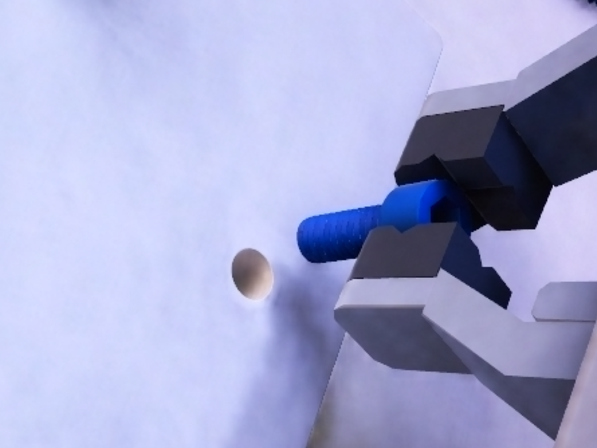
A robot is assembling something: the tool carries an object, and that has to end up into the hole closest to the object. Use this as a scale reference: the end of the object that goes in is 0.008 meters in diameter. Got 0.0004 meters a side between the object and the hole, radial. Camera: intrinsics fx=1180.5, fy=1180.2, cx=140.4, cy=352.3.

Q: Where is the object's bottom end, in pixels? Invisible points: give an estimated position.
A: (313, 239)

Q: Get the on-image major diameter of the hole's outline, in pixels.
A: 52 px

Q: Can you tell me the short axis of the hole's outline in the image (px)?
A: 39 px

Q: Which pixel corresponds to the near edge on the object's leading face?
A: (297, 246)

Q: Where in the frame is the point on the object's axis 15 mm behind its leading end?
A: (381, 230)

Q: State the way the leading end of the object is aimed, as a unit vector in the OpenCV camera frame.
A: [-0.59, 0.03, 0.81]

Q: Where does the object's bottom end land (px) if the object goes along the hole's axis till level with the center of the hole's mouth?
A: (278, 253)

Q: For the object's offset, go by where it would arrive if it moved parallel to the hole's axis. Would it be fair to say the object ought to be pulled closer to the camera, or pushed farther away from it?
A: pulled

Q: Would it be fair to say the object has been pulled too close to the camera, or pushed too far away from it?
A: pushed

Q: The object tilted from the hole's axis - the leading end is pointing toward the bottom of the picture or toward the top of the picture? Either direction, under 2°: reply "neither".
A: up

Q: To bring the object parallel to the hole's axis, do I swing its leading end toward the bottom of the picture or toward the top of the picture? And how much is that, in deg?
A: down, 9°

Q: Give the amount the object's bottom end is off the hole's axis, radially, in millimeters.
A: 7 mm
